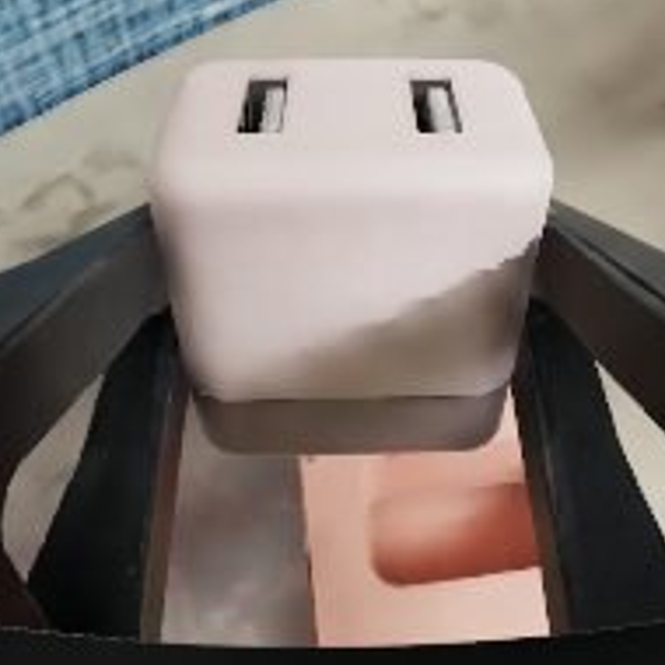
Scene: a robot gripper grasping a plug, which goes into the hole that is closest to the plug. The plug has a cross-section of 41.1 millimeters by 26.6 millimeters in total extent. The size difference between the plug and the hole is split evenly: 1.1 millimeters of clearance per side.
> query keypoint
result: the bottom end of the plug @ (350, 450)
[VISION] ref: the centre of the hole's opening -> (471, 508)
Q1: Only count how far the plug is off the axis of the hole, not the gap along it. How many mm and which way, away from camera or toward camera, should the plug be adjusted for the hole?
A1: 5.4 mm away from the camera.
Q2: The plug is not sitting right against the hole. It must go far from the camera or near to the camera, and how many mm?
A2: Far from the camera, by 5.4 mm.
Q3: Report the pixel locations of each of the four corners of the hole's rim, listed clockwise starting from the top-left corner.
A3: (357, 455), (558, 431), (588, 558), (373, 590)
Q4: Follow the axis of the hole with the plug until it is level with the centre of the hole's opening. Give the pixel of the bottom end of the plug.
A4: (356, 517)
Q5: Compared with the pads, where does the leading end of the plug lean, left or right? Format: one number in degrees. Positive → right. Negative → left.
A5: 0
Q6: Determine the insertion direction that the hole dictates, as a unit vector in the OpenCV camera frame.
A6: [-0.05, 0.60, 0.80]
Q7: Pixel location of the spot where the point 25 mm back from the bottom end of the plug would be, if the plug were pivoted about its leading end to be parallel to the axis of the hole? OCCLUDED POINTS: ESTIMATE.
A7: (345, 375)
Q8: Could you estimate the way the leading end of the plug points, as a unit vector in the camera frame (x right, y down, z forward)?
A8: [-0.06, 0.75, 0.65]
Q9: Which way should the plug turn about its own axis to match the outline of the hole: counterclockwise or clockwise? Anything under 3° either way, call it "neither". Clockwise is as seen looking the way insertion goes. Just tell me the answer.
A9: counterclockwise
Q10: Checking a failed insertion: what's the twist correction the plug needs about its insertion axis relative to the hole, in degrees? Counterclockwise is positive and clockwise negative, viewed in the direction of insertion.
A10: 4°
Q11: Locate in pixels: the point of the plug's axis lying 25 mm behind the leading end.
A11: (349, 343)
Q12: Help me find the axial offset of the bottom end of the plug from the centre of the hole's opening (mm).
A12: 35.4
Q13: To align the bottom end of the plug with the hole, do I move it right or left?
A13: right
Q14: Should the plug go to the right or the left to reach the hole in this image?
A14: The right
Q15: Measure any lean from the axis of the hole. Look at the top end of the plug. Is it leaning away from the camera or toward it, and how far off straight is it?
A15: Away from the camera, 12 degrees
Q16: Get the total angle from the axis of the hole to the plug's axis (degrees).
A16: 12
